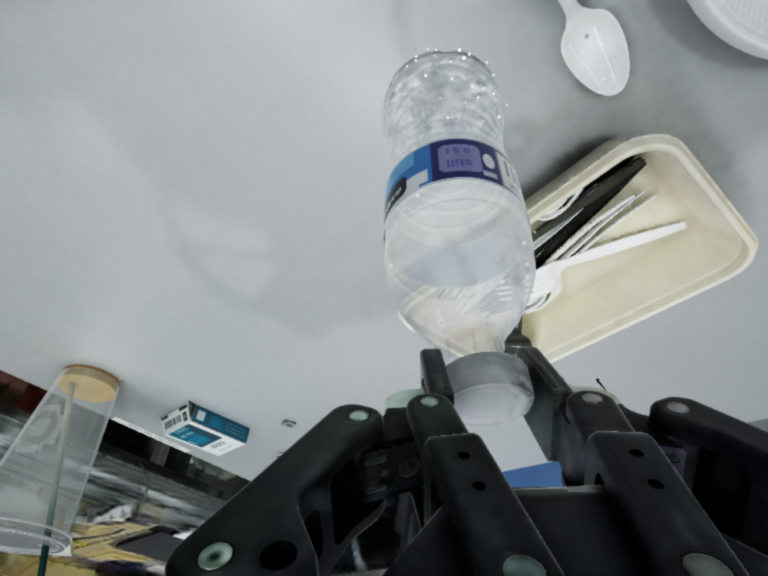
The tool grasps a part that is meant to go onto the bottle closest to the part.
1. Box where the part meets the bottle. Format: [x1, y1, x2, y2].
[370, 290, 540, 460]
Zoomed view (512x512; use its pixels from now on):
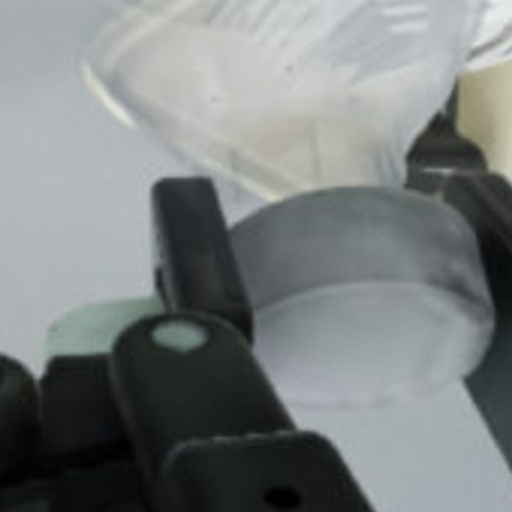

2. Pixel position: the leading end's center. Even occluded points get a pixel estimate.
[339, 255]

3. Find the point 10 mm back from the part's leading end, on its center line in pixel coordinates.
[353, 336]

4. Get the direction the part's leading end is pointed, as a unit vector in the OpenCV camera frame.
[-0.02, -0.75, 0.66]

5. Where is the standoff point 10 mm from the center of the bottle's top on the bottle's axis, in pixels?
[314, 324]

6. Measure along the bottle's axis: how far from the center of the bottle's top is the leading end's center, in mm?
1.7 mm

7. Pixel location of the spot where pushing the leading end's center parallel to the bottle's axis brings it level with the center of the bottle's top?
[337, 241]

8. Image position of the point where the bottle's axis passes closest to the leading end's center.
[306, 257]
